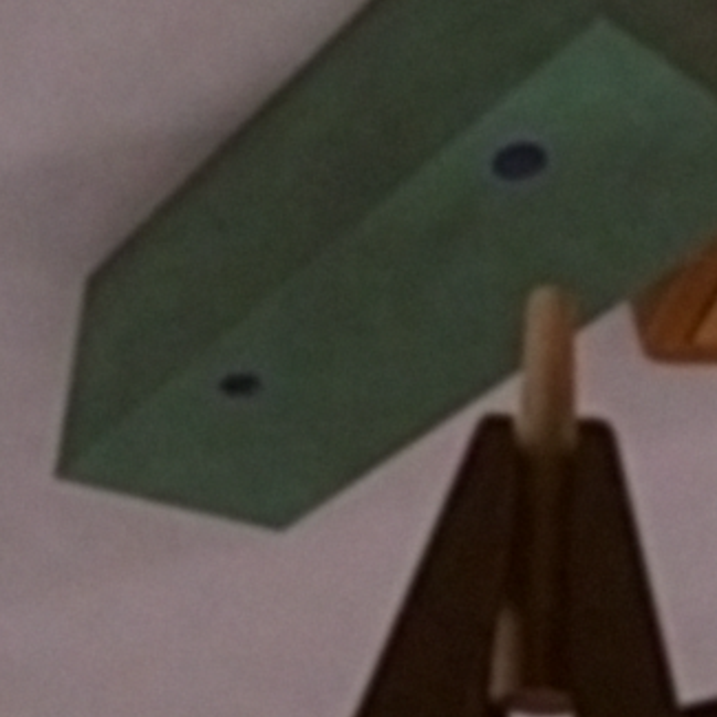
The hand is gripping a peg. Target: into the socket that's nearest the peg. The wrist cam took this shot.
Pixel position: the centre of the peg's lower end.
(551, 299)
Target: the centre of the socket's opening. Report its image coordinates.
(519, 161)
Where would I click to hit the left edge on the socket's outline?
(490, 168)
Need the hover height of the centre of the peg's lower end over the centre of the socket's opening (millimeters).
20.9
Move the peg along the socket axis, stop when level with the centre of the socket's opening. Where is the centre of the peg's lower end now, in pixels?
(521, 162)
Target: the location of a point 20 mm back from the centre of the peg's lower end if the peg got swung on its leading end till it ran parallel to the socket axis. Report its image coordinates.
(589, 467)
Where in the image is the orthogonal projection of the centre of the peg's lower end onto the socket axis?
(549, 298)
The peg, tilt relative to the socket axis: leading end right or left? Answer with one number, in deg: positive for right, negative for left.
12
